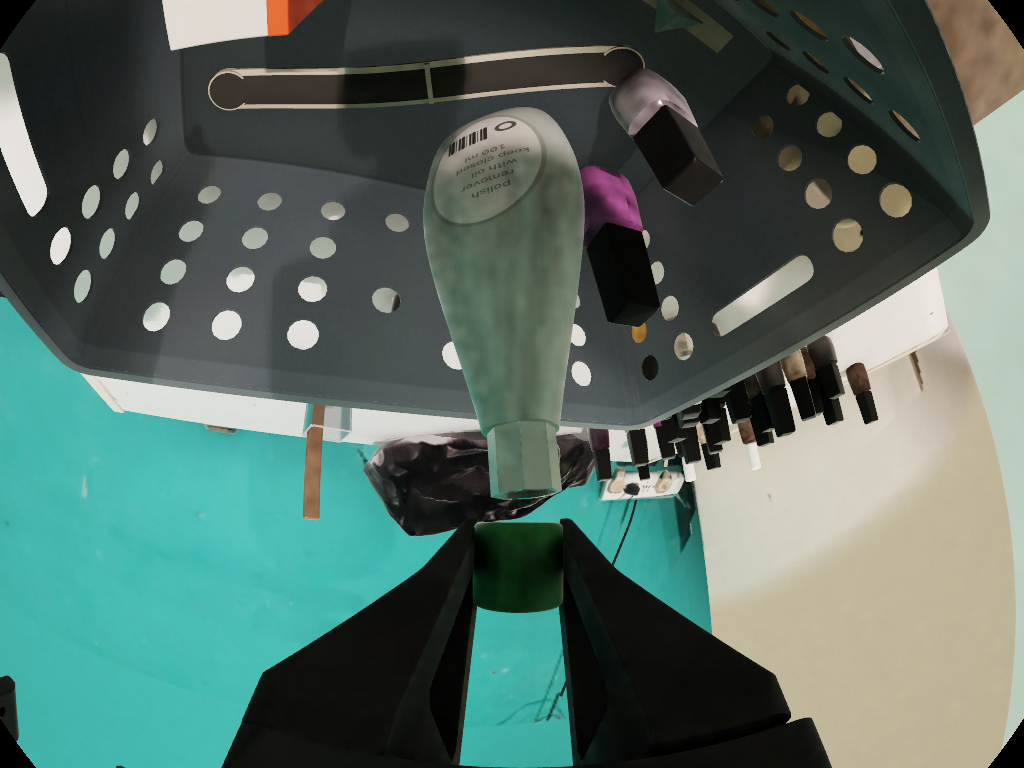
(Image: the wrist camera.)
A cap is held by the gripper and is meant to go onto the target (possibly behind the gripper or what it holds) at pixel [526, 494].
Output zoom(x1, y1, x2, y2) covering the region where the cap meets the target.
zoom(450, 440, 640, 630)
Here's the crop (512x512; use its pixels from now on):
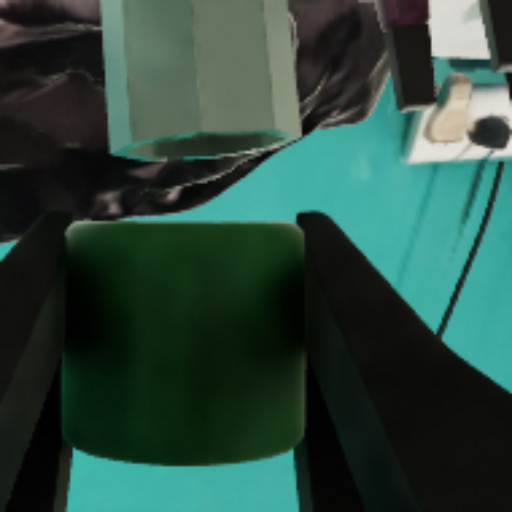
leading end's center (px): (184, 222)
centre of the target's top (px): (206, 146)
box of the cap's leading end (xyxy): [65, 219, 304, 222]
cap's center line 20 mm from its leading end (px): (182, 426)
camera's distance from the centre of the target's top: 10.8 cm
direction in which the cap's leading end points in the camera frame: [0.01, -0.95, 0.33]
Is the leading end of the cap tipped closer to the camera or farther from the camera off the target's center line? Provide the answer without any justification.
closer
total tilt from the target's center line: 7 deg
